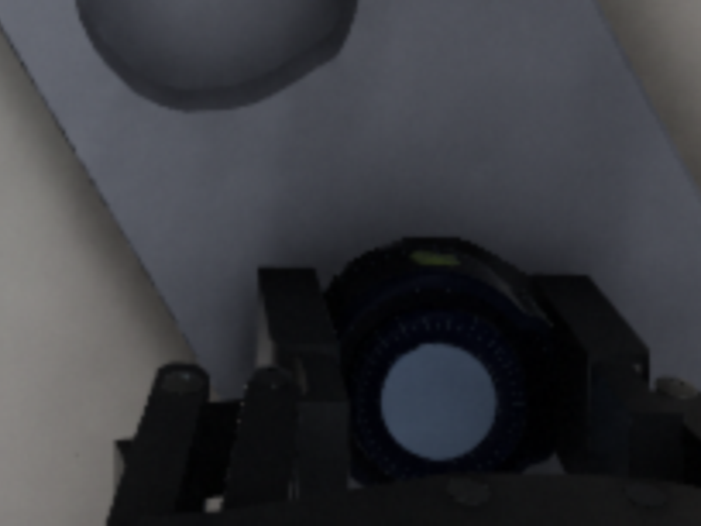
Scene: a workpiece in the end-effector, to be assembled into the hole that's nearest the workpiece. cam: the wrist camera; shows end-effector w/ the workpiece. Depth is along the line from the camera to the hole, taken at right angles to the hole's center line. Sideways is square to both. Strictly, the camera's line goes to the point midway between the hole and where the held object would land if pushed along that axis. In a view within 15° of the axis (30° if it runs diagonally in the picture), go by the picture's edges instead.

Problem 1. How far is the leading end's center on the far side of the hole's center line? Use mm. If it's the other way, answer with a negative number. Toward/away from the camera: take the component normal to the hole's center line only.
-3
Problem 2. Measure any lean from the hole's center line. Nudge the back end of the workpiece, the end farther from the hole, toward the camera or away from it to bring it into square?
Away from it
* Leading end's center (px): [424, 356]
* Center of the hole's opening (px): [433, 360]
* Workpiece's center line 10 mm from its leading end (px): [442, 393]
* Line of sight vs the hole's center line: 34 deg
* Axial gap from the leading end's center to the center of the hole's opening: 3 mm
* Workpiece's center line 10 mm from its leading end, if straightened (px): [442, 404]
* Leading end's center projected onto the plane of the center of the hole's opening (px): [418, 341]
